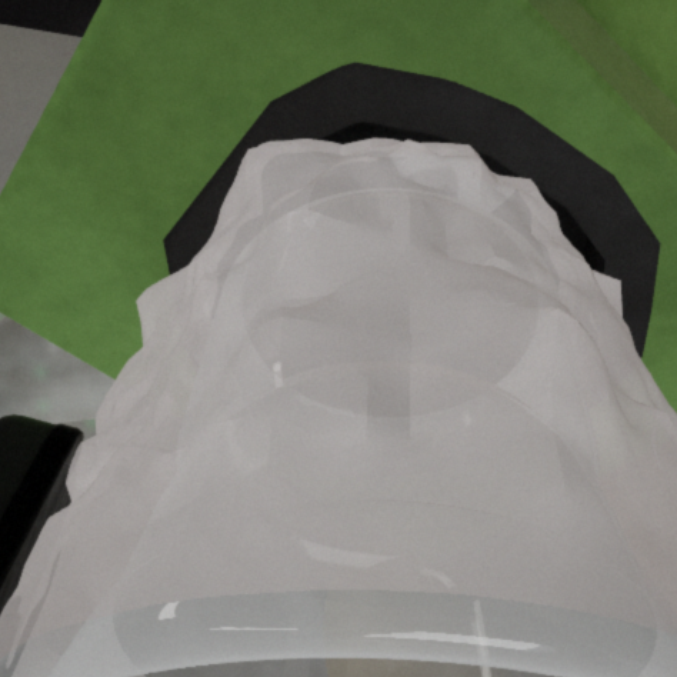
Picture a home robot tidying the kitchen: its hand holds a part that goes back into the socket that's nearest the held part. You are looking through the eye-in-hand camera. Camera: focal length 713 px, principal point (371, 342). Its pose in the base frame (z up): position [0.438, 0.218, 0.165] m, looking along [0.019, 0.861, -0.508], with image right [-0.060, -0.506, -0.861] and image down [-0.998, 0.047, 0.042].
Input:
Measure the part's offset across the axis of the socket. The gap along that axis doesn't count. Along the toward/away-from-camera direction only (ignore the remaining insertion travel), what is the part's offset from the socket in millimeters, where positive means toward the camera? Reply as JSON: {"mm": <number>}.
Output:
{"mm": 8}

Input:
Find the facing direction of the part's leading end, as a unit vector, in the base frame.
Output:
[0.69, 0.58, -0.43]

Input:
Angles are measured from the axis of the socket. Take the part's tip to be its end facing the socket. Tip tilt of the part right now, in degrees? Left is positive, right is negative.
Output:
+5°

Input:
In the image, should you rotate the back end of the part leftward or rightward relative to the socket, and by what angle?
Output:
Leftward, 5°

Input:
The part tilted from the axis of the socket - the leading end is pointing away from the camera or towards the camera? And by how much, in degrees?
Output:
towards, 1°

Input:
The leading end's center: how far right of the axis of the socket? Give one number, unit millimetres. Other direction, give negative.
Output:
-3

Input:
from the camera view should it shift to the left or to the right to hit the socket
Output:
to the right

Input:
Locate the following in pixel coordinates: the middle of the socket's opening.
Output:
(390, 325)

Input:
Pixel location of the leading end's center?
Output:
(369, 318)

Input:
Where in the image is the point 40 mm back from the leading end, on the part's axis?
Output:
(353, 610)

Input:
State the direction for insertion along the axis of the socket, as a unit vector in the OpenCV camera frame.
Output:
[0.11, -0.65, 0.75]

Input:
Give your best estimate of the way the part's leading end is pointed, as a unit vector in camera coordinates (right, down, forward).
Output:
[0.03, -0.68, 0.73]

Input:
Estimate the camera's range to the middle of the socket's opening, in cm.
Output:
10.6 cm

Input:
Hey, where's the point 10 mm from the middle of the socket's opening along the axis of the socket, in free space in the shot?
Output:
(383, 371)

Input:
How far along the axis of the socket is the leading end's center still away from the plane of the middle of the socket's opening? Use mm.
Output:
10 mm

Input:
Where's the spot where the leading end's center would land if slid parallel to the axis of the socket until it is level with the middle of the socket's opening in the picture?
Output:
(377, 275)

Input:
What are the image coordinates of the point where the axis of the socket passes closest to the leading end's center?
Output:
(383, 368)

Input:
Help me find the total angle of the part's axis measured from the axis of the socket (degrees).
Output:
5°
